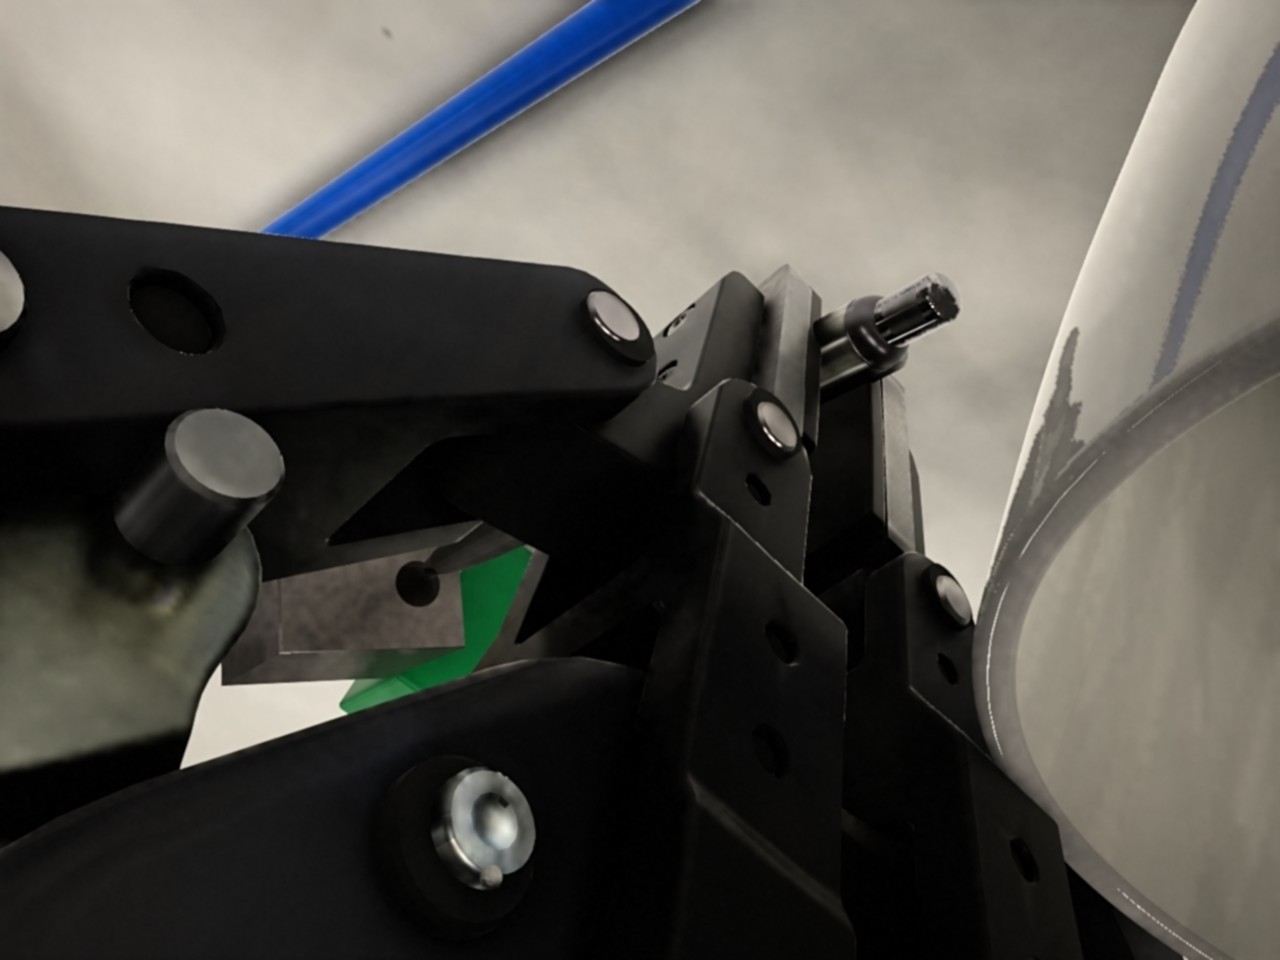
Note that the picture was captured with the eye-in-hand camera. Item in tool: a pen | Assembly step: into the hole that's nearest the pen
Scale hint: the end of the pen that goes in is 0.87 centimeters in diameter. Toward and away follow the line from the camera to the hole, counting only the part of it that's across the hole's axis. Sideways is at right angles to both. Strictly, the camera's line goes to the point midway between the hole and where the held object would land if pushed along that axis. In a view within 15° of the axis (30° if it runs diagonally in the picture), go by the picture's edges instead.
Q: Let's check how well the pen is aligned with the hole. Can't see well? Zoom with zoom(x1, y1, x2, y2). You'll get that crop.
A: zoom(350, 490, 480, 620)
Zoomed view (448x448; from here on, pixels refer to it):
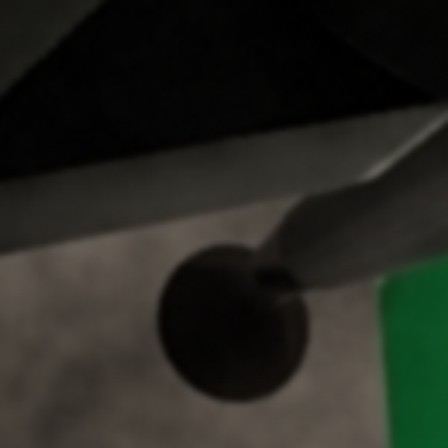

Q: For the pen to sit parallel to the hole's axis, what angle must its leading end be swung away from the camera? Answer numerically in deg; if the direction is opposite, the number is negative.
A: -1

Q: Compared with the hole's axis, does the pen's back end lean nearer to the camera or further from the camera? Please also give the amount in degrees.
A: nearer, 1°

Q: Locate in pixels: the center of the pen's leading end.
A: (273, 269)

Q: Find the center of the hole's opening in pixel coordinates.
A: (234, 323)

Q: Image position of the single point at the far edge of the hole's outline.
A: (298, 287)

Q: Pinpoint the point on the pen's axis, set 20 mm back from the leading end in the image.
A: (419, 192)

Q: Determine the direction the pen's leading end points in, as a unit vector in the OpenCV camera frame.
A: [-0.56, 0.28, 0.78]

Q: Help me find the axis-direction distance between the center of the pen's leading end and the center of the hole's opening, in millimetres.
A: 6.8 mm

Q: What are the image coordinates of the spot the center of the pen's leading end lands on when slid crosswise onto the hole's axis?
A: (279, 298)

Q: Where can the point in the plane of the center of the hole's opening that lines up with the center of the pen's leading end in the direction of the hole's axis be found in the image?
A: (228, 294)

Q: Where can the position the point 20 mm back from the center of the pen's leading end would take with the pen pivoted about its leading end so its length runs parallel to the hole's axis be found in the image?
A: (420, 186)
